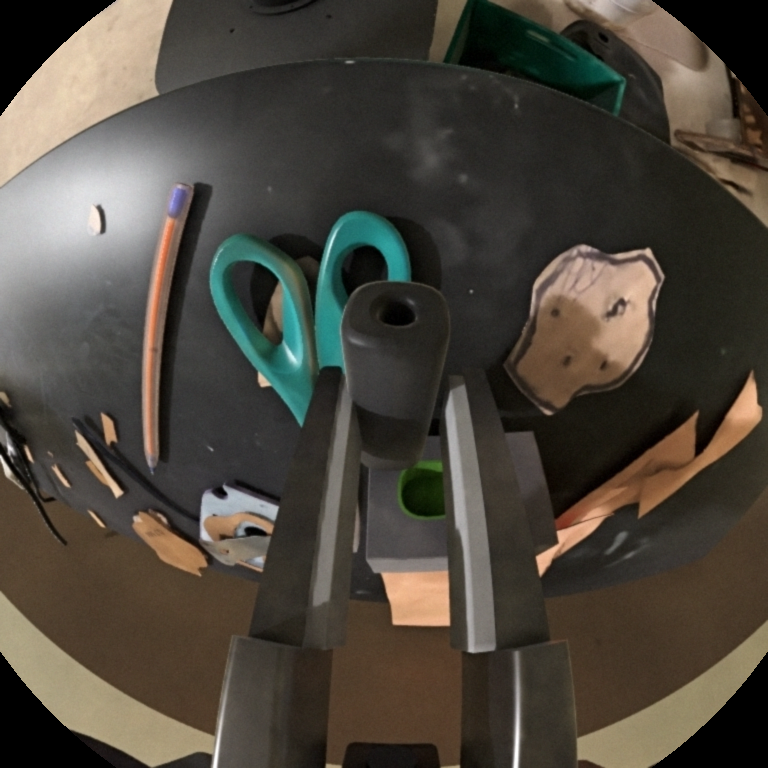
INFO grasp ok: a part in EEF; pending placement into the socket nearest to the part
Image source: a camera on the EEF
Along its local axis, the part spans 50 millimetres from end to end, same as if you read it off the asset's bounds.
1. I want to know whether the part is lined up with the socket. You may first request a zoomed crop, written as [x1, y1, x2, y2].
[210, 210, 580, 580]
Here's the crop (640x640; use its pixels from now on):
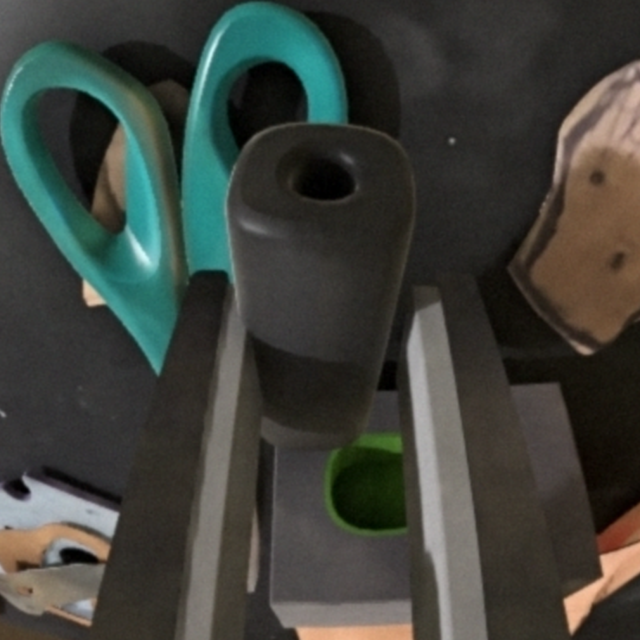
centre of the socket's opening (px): (386, 482)
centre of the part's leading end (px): (311, 403)
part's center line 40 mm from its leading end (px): (324, 236)
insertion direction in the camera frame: [0.05, 0.65, 0.76]
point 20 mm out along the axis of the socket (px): (396, 431)
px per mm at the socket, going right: 5.5
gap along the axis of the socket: 16.9 mm
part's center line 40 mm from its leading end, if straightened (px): (299, 208)
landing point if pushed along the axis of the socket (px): (314, 448)

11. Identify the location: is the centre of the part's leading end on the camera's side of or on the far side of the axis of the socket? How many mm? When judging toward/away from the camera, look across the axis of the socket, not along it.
far side, 5.9 mm

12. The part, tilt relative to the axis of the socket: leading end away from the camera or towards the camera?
away

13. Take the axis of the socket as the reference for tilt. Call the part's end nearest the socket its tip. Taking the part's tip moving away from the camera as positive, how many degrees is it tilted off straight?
5°

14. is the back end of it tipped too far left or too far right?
right

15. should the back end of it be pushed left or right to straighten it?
left
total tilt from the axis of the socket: 7°
